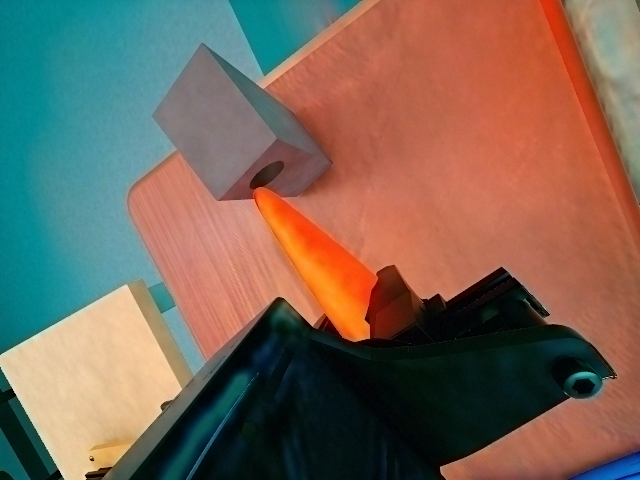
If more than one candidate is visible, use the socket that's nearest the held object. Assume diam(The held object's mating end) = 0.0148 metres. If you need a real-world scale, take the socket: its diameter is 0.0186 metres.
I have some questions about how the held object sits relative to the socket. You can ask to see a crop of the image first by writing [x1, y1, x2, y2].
[210, 140, 360, 290]
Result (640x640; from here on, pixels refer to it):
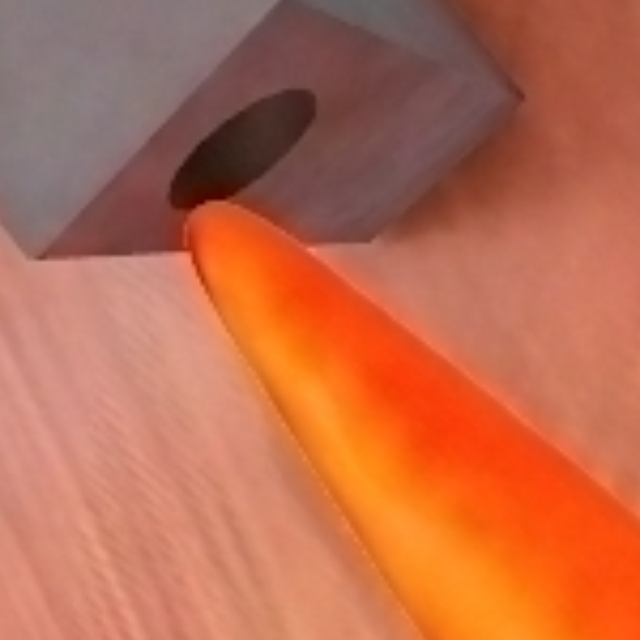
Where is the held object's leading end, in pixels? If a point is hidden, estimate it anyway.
x=197, y=210
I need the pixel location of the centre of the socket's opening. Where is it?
x=244, y=151
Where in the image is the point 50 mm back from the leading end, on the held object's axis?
x=525, y=578
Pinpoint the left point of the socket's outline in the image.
x=171, y=206
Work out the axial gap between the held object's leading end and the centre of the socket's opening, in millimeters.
2.1 mm
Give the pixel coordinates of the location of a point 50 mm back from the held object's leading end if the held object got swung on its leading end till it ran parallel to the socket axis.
x=499, y=600
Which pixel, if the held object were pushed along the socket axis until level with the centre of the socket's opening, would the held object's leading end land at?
x=184, y=194
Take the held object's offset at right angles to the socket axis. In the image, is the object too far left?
Yes
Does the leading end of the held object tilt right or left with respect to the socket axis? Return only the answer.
Left
